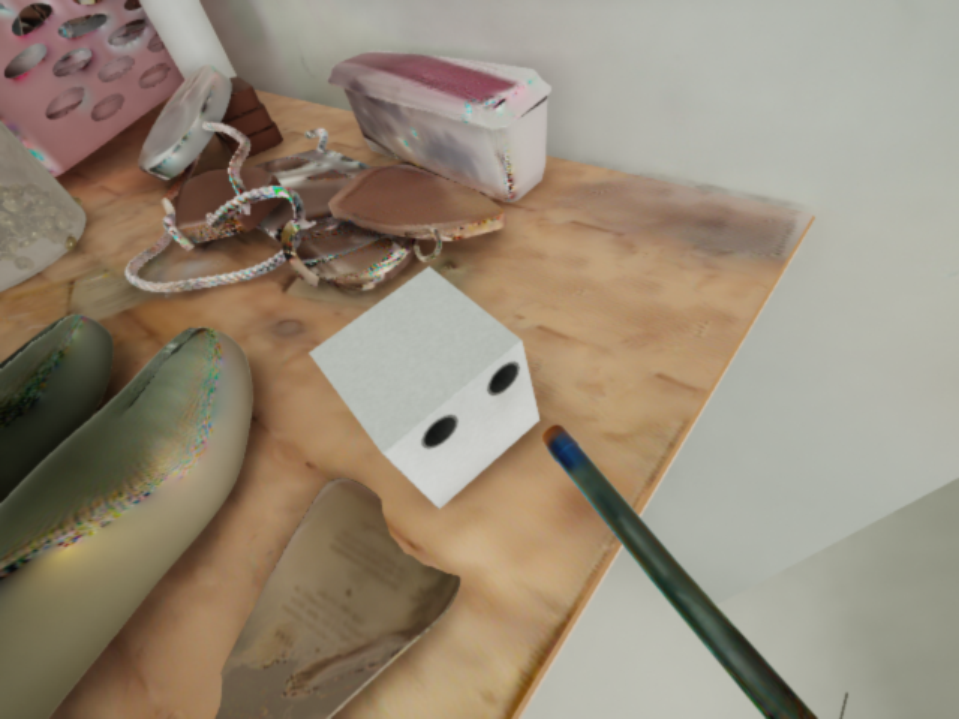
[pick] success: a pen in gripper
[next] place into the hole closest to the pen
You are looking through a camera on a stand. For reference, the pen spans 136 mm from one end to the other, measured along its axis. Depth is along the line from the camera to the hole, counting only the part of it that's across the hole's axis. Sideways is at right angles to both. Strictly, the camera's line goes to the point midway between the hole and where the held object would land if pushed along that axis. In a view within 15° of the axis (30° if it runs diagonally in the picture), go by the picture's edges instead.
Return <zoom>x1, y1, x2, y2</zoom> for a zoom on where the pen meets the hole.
<zoom>450, 340, 620, 510</zoom>
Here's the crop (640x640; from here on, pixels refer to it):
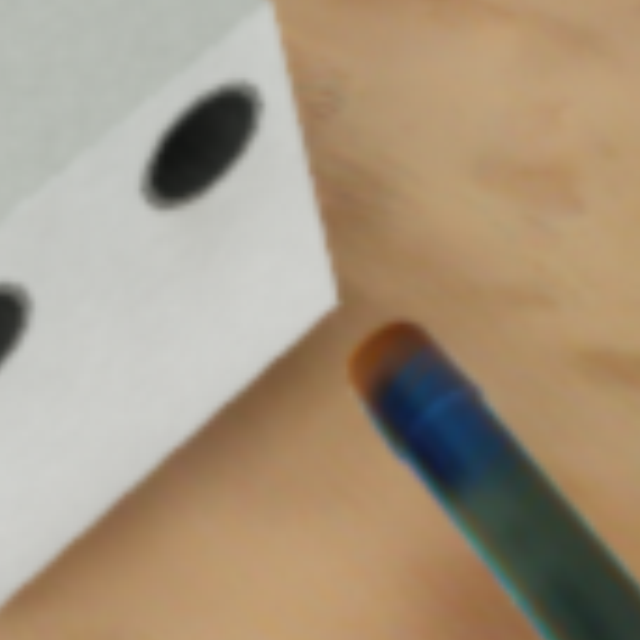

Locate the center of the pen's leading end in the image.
(376, 344)

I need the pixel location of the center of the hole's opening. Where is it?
(203, 146)

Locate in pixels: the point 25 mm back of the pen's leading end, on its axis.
(573, 586)

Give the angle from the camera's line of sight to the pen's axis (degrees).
65 degrees

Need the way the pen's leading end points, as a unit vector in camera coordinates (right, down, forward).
[-0.49, -0.62, 0.61]

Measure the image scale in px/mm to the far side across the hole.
5.6

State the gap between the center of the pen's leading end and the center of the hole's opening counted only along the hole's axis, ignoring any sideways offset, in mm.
21.4 mm

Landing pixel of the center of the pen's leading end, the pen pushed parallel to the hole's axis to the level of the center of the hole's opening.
(210, 191)

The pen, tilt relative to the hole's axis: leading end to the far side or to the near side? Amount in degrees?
Far side, 5 degrees

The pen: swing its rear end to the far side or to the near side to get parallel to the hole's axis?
Far side

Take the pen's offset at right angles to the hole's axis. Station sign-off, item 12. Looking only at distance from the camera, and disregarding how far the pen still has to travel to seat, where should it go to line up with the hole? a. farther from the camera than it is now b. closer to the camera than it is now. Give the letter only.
b

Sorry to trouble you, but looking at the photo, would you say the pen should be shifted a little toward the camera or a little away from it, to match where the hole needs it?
toward

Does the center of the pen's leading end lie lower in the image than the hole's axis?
Yes

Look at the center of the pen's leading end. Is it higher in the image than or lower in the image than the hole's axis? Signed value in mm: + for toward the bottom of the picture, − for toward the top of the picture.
2.5

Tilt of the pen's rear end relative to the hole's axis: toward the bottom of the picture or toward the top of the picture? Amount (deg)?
Down, 7 degrees

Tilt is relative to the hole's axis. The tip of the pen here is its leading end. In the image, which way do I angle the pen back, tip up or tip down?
Tip down

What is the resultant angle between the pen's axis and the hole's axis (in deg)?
9 degrees
